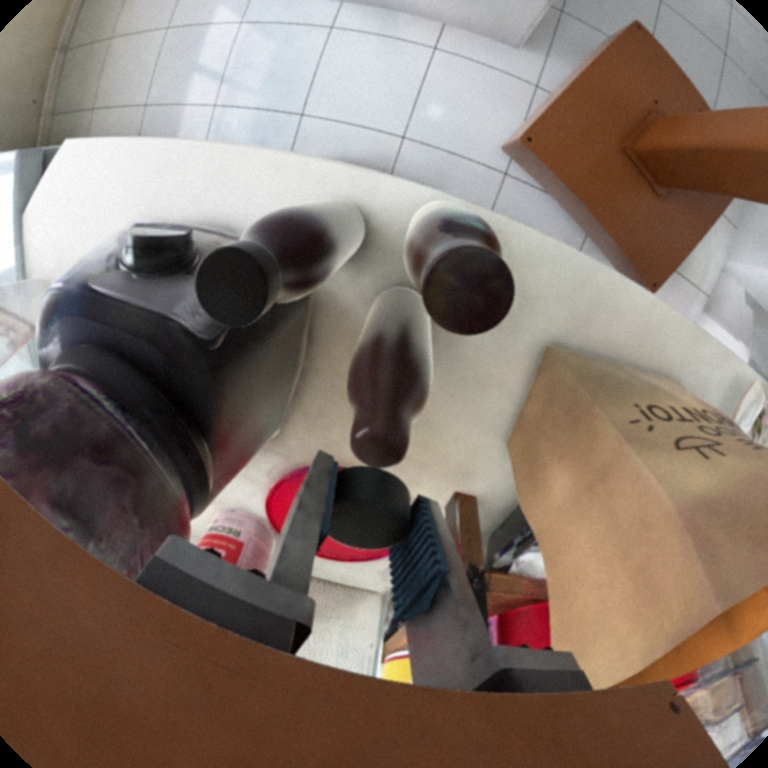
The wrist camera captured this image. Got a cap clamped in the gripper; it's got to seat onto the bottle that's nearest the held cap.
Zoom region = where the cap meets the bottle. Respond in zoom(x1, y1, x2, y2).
zoom(300, 380, 470, 550)
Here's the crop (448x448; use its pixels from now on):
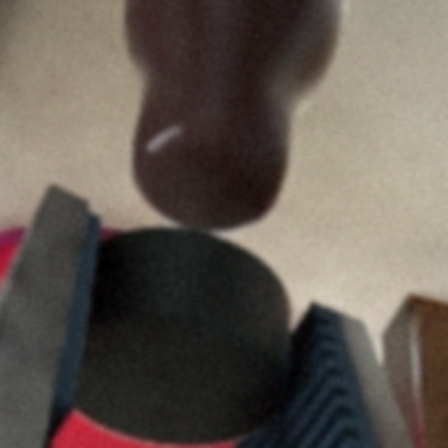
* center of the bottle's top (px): (204, 190)
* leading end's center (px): (178, 302)
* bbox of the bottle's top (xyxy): [141, 140, 269, 236]
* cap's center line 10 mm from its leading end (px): (168, 359)
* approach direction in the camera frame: [0.10, -0.51, 0.85]
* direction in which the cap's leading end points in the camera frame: [0.10, -0.54, 0.84]
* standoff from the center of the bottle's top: 28 mm
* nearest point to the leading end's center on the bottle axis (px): (183, 321)
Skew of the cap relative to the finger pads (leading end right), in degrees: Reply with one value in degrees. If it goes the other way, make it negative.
-1.6
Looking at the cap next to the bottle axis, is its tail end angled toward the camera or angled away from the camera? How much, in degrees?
away, 1.6°
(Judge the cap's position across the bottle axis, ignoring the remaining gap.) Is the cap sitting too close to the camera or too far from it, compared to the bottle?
Too close
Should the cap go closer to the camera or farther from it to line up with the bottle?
Farther
